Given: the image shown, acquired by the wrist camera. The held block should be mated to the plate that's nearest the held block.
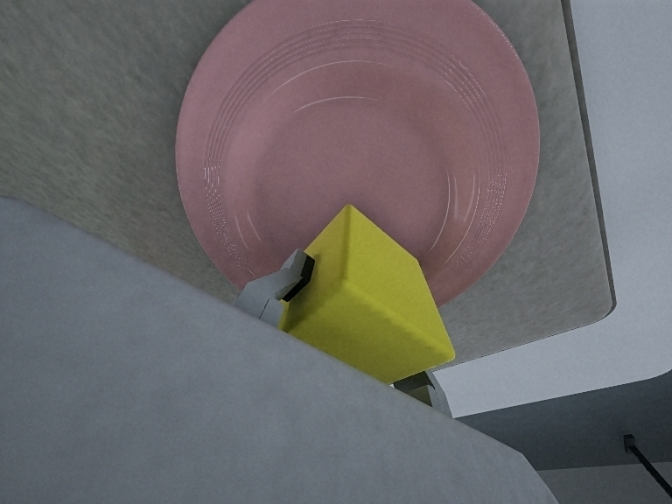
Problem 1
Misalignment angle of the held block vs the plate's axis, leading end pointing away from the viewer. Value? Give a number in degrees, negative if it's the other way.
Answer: -2
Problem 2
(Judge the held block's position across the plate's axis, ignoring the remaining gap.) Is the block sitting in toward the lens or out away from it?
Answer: out
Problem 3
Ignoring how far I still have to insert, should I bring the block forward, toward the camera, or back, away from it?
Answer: I should bring it forward.
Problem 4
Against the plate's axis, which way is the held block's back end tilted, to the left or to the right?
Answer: Left
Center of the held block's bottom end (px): [352, 262]
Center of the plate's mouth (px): [348, 227]
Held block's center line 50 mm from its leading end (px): [350, 328]
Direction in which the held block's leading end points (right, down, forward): [0.08, -0.57, 0.81]
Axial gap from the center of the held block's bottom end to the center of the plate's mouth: 3 mm
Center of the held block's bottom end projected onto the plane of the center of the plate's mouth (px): [351, 259]
